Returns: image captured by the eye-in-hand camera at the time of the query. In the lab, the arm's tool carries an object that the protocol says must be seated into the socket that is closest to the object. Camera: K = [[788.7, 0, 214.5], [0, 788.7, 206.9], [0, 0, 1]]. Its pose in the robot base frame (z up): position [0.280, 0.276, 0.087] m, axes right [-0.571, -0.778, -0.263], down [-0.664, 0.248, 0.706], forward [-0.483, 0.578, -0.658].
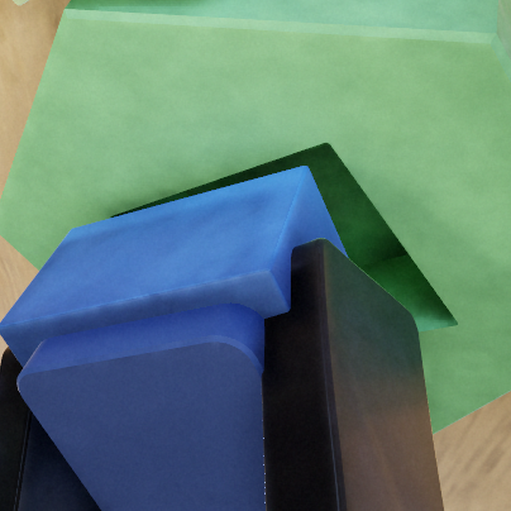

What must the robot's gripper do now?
Tilt the object's rear end 3° to the right and 13° further from the camera, pivoting on its leading end. Roll it 7° anticlockwise, as seen from its rear end. Move the object 4.2 mm to the right. Then slide it straight in.

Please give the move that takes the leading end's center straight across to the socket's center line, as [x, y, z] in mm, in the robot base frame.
[-2.7, -3.3, 0.0]

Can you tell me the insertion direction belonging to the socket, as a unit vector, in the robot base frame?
[0.00, 0.00, -1.00]

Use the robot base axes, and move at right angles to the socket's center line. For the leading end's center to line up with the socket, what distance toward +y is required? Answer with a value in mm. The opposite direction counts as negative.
-3.3

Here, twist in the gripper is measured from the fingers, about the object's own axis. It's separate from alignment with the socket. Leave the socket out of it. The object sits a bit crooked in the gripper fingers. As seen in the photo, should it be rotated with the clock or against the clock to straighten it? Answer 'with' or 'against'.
against

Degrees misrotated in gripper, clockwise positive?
+7°

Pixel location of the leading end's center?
[235, 304]

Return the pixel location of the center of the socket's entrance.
[281, 270]

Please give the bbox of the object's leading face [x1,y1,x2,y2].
[70, 163, 404, 412]

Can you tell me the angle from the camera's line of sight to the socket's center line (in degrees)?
52°

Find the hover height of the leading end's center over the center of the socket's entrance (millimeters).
7.0 mm

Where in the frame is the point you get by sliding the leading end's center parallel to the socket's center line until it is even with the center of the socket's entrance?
[249, 262]

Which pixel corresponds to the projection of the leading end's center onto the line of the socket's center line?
[269, 313]
